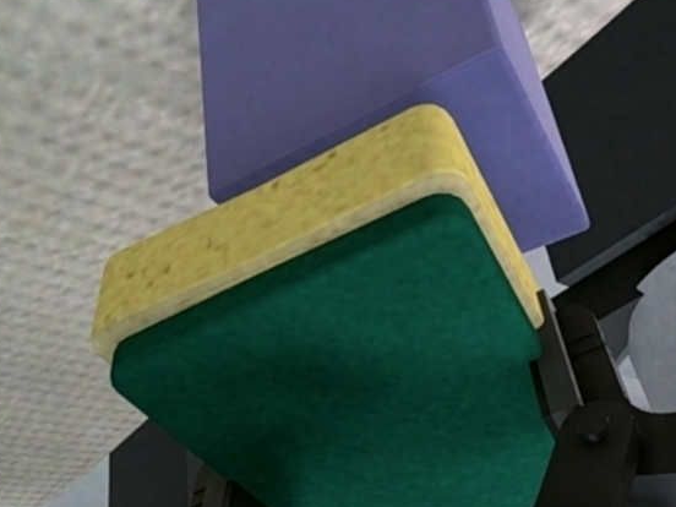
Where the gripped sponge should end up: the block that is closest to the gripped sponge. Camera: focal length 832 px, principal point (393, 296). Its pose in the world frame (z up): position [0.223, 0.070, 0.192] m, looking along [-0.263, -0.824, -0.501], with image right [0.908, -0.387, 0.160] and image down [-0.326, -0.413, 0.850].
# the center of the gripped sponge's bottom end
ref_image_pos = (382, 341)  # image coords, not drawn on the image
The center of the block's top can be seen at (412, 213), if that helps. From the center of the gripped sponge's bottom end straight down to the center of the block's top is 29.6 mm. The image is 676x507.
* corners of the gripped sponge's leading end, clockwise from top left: (95, 259), (437, 90), (601, 403), (348, 497)
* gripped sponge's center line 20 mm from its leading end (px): (393, 412)
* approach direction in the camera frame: [-0.16, -0.85, 0.50]
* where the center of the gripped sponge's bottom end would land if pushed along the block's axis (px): (364, 233)
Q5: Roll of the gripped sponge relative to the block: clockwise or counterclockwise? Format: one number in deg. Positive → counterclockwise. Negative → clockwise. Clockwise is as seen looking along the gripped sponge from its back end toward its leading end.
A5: -1
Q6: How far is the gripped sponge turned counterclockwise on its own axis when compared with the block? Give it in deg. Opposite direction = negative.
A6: -1
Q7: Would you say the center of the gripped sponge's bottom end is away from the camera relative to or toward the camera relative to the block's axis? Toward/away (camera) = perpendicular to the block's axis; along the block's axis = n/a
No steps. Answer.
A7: away
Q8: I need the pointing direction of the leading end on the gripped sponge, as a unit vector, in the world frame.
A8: [-0.06, -0.25, -0.97]
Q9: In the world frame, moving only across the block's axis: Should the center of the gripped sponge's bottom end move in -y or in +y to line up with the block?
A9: +y
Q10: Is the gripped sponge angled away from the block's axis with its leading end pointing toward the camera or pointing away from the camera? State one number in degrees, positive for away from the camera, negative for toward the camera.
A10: 15
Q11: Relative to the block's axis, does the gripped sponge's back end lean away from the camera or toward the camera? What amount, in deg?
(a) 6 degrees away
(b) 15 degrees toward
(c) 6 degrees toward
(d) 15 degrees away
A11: b
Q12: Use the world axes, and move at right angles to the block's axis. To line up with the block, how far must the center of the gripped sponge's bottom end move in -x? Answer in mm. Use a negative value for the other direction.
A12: -13.2
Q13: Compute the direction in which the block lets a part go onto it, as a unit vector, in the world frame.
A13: [0.00, 0.00, -1.00]
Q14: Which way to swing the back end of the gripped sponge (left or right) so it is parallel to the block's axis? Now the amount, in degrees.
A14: right, 1 degree
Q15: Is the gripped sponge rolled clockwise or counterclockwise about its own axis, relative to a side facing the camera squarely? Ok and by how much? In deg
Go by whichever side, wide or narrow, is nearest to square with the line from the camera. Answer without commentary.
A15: counterclockwise, 21 degrees
